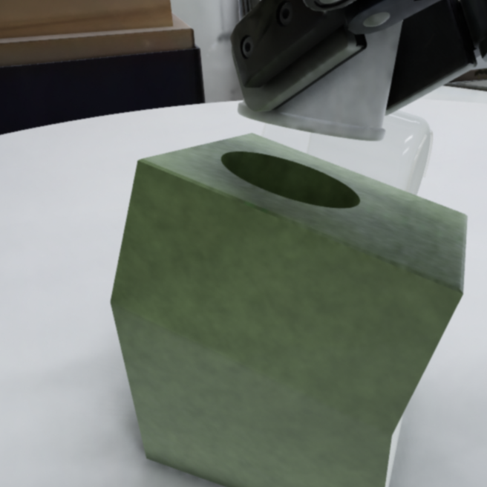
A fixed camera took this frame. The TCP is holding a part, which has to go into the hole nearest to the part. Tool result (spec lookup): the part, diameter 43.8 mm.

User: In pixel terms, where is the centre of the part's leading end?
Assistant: (309,128)
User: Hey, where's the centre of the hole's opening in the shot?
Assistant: (291,177)
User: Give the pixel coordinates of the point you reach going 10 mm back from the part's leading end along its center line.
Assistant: (316,93)
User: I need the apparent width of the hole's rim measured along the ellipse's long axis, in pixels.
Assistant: 145 px
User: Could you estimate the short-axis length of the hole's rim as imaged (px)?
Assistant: 36 px
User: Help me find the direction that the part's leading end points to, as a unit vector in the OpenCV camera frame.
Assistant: [-0.19, 0.92, 0.33]
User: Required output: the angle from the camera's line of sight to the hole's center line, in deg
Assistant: 76°
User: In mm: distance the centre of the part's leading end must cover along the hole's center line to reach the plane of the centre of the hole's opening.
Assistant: 15.9 mm
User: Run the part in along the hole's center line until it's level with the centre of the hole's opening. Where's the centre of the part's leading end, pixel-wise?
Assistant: (293,178)
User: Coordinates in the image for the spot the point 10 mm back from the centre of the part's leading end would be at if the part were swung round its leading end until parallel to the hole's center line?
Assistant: (320,94)
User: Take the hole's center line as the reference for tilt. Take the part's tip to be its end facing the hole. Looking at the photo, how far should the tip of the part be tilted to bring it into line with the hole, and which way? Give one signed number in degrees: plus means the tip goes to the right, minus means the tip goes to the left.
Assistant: -6°
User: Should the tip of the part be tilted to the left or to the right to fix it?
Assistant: The tip should be tilted to the left.
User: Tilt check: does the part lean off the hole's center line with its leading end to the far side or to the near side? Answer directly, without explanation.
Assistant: Near side
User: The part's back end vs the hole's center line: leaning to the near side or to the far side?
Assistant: Far side
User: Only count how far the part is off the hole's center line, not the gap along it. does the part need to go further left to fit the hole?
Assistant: yes
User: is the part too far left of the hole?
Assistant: no
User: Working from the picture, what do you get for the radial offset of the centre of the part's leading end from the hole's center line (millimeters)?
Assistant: 0.6 mm
